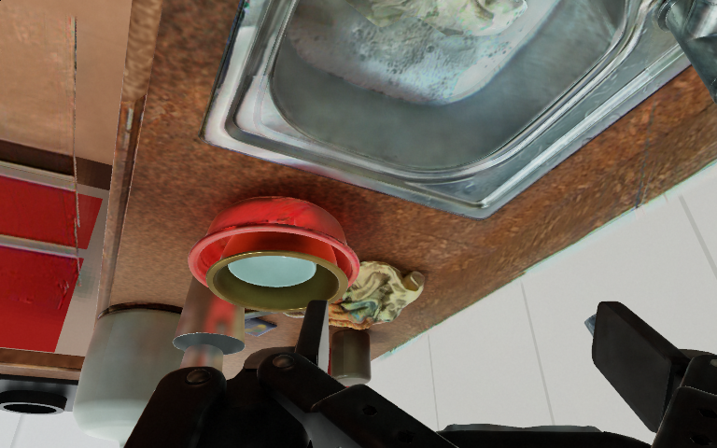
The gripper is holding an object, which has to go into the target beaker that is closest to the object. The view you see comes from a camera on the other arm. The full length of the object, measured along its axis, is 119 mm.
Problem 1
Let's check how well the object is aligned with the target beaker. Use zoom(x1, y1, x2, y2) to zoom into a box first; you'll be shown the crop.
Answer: zoom(120, 260, 290, 430)
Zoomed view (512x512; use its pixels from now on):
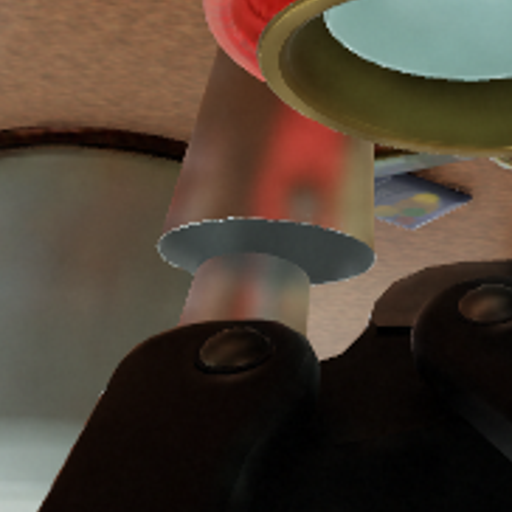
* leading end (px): (255, 273)
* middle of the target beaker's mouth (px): (268, 254)
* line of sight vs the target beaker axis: 72°
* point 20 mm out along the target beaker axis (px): (262, 291)
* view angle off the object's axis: 66°
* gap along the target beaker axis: 0.0103 m
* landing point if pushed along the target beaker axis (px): (257, 254)

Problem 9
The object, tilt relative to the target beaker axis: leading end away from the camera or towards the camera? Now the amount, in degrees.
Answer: 7° away

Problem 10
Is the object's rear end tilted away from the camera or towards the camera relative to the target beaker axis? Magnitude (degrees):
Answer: 7° towards

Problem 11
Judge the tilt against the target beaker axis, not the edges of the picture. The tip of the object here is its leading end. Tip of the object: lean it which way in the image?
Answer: Left

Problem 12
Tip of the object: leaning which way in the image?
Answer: Right

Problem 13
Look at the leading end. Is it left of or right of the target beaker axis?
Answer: left

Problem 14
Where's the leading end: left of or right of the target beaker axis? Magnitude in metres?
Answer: 0.0052 m left
